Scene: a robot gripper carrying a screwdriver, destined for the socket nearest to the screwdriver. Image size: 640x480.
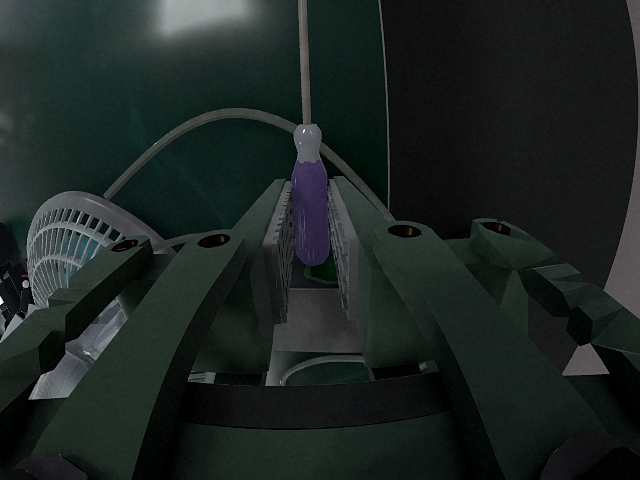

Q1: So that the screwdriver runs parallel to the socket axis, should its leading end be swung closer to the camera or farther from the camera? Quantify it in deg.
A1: 6 degrees closer

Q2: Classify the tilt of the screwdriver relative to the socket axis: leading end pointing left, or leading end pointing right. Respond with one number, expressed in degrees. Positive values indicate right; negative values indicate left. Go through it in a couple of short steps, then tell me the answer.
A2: Leading end at (313, 260)
50 mm back along its center line: (308, 154)
If it were straight, that would be at (306, 152)
The difference has a component of 1.9 px right
At about 2.44 px/mm, that's 1.9 / 2.44 = 0.8 mm
Its rear end leans asin(0.8 / 50) = 1° that way, so its leading end points left
Answer: -1

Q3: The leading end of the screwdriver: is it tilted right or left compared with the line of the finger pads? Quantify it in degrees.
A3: 0 degrees

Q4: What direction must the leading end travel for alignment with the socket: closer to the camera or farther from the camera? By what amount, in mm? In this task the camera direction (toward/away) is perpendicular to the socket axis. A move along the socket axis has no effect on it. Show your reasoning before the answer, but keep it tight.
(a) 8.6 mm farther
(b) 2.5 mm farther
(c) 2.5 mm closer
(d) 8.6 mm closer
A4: Leading end at (313, 260), socket at (332, 269)
Gap along the axis ≈ 0.8 mm
Pushed straight in, it lands at (313, 261)
Its miss has a component of 8.5 px farther from the camera
Scale that way ≈ 0.99 px/mm
Offset = 8.5 / 0.99 = 8.6 mm
Answer: d

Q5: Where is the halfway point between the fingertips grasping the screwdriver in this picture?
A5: (310, 205)

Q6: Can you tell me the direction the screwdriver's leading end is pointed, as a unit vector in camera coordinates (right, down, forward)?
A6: [0.03, 0.88, 0.48]

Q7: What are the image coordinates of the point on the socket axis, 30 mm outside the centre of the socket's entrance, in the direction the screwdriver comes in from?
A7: (329, 203)

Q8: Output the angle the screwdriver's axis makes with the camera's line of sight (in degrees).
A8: 58
